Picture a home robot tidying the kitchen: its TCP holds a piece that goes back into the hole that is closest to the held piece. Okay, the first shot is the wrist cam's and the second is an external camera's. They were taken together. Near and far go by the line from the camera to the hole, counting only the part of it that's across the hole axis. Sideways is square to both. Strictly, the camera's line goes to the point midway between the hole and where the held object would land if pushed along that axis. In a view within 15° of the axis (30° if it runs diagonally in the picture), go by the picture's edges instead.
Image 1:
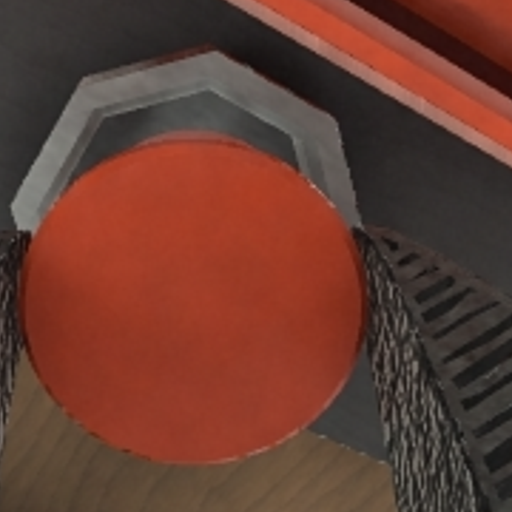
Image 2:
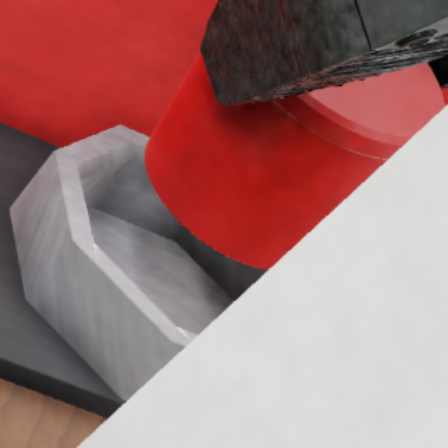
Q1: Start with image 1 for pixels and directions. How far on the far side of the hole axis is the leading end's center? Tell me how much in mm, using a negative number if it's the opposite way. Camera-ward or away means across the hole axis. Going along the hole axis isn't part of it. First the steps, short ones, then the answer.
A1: Image 1: leading end at [192, 235], hole at [190, 229]
Image 2: leading end at [227, 198], hole at [199, 250]
Let g be the gap along the axis, d the offset away from image 1's camera, and s the offset to the right in image 1
s ≈ 0.2 mm
In image 1 it looks 0.9 mm out along the axis: 0.28 g + 0.96 d = 0.9
In image 2 it looks 9.4 mm out along the axis: 0.88 g - 0.13 d + 0.46 s = 9.4
Solving: g = 10.3 mm, d = -2.1 mm
=> -2.1
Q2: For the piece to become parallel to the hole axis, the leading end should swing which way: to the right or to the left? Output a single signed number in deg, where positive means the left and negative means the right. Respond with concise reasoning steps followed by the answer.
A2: Leading end at [192, 235]
30 mm back along its center line: [192, 305]
If it were straight, that would be at [207, 305]
The difference has a component of 14.0 px to the left
At about 8.61 px/mm, that's 14.0 / 8.61 = 1.6 mm
Its tail end leans asin(1.6 / 30) = 3° that way, so its leading end points to the right
=> 3
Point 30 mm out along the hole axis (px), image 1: [202, 292]
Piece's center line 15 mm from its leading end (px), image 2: [277, 134]
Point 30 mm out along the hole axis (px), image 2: [305, 122]
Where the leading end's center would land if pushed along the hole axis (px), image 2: [192, 241]
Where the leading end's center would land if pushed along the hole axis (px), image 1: [189, 217]
